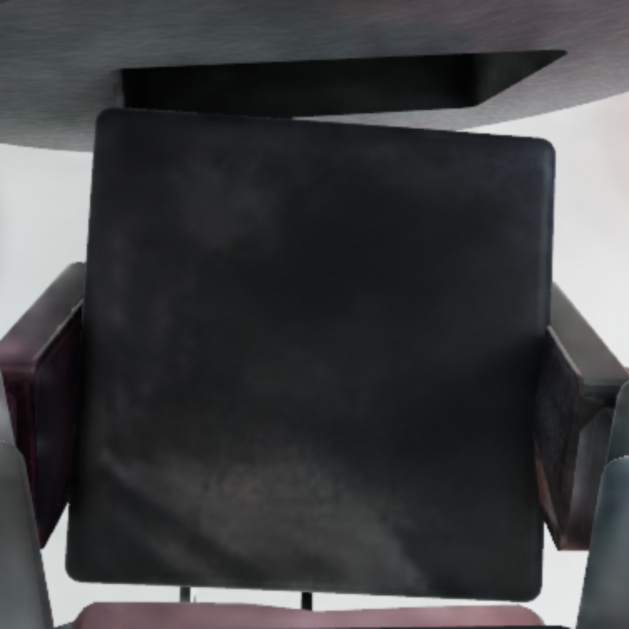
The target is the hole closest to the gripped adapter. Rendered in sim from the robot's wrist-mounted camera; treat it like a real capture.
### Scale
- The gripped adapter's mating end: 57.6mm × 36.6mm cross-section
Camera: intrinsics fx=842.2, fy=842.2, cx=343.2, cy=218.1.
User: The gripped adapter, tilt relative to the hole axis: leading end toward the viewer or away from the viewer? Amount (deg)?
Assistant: away, 1 deg
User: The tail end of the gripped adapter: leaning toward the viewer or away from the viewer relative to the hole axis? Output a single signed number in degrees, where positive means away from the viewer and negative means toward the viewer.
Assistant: -1
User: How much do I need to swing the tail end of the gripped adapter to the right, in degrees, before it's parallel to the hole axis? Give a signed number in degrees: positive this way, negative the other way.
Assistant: 9
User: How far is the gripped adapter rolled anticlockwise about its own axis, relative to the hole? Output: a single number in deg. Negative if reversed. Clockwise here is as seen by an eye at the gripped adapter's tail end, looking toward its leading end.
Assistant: 8
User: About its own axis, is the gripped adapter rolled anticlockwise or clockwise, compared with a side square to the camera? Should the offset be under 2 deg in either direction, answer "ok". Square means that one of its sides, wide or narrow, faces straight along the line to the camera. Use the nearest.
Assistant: ok
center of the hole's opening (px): [328, 92]
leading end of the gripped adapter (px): [326, 141]
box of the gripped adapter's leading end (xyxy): [95, 99, 561, 171]
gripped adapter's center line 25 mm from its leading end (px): [314, 317]
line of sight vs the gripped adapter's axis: 81 deg
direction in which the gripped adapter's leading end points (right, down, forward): [0.07, -1.00, 0.07]
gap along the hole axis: 7.5 mm
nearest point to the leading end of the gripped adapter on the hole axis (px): [332, 143]
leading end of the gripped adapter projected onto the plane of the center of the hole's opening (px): [322, 89]
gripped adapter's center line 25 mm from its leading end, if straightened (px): [343, 317]
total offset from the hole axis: 2.5 mm
